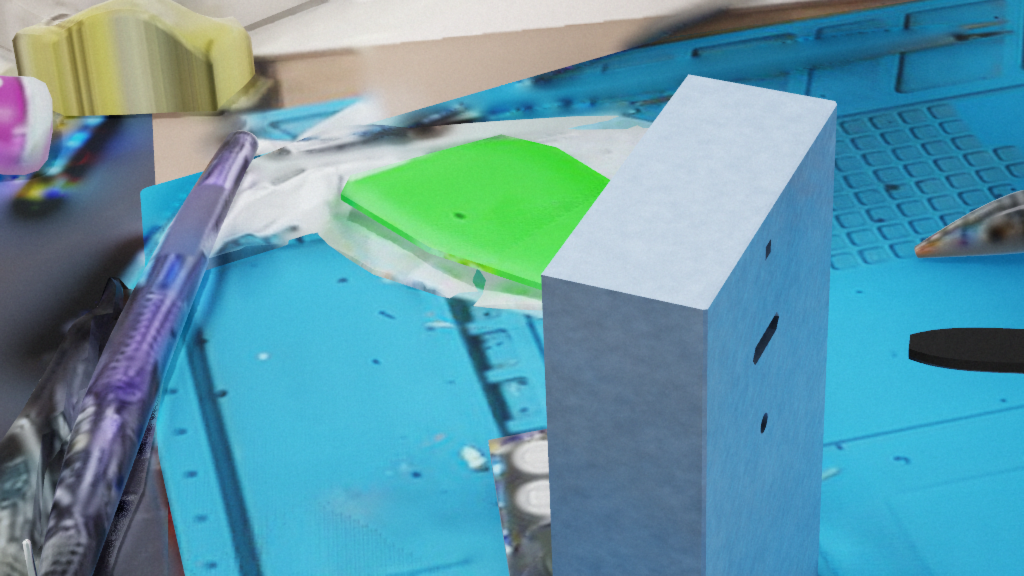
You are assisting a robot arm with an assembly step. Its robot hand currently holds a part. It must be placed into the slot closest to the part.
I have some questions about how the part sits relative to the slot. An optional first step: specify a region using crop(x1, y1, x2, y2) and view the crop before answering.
crop(634, 130, 1024, 520)
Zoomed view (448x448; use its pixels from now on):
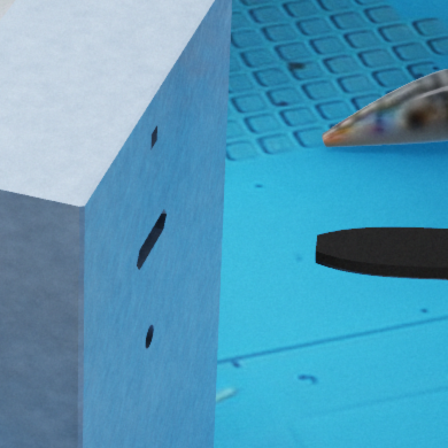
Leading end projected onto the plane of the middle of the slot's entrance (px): (159,215)
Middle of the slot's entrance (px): (151,239)
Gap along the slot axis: 0.0240 m
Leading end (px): (316,248)

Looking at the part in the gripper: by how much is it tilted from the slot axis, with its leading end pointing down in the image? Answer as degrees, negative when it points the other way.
10

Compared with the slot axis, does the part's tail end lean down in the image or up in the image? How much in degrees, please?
Up, 10 degrees
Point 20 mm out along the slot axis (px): (282,268)

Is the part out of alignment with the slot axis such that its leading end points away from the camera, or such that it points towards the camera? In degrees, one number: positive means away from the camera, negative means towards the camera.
-8
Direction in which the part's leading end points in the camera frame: [-0.98, -0.04, 0.22]

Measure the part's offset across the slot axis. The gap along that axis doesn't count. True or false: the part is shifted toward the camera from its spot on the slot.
False

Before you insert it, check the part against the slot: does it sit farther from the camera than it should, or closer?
Farther
